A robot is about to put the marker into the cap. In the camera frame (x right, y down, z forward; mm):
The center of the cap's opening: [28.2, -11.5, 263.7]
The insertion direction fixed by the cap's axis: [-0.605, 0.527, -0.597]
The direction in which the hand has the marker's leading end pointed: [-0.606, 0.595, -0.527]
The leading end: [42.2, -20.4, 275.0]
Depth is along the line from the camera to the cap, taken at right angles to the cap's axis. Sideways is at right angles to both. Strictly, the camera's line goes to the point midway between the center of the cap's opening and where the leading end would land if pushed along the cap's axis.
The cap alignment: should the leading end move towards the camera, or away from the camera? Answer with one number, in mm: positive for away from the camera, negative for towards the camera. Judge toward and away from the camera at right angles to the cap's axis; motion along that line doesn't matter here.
1

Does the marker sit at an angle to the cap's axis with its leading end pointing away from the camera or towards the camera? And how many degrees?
away, 5 deg

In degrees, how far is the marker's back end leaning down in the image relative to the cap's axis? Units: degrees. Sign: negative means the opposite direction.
-3

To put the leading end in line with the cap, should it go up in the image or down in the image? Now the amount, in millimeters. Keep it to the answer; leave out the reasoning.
up, 3 mm
